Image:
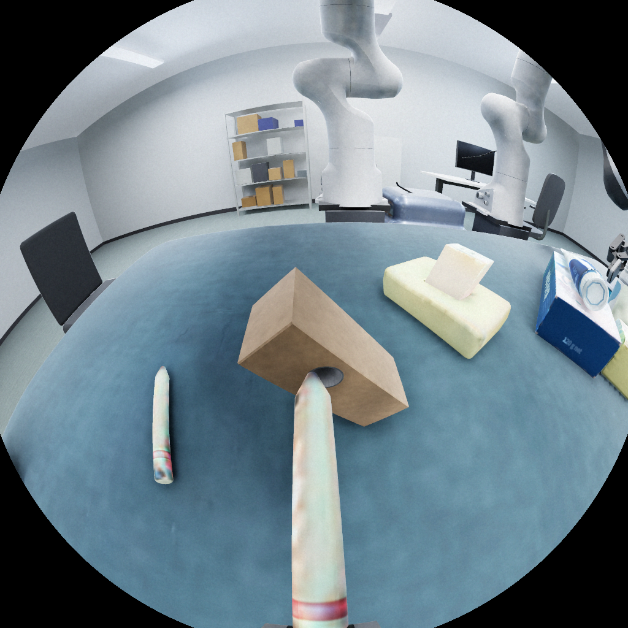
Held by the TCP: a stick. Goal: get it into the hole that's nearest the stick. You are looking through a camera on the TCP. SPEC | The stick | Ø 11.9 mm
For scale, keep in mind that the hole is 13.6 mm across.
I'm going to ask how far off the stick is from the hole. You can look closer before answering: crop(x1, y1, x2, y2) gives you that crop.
crop(240, 300, 430, 490)
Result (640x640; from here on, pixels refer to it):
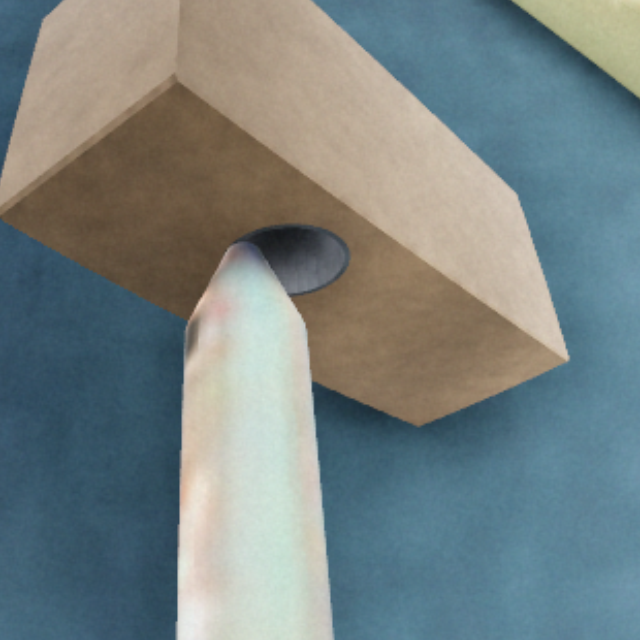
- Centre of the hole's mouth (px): (286, 263)
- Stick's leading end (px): (243, 251)
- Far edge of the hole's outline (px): (286, 294)
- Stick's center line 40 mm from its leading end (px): (254, 615)
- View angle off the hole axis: 55.1 deg
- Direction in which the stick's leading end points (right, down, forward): [-0.03, -0.55, 0.84]
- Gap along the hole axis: 2.2 mm
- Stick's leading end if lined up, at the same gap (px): (287, 278)
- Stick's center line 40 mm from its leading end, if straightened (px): (257, 624)
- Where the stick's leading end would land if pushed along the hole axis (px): (243, 235)
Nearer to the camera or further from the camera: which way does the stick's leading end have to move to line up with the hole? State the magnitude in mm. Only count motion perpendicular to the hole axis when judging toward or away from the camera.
Further, 5.8 mm
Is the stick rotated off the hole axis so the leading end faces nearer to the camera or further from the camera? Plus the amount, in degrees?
Further, 5.8 deg
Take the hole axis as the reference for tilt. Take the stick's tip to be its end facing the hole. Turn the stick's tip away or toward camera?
toward
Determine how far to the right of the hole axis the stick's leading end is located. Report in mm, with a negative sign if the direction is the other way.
-4.7
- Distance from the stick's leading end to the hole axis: 7.5 mm
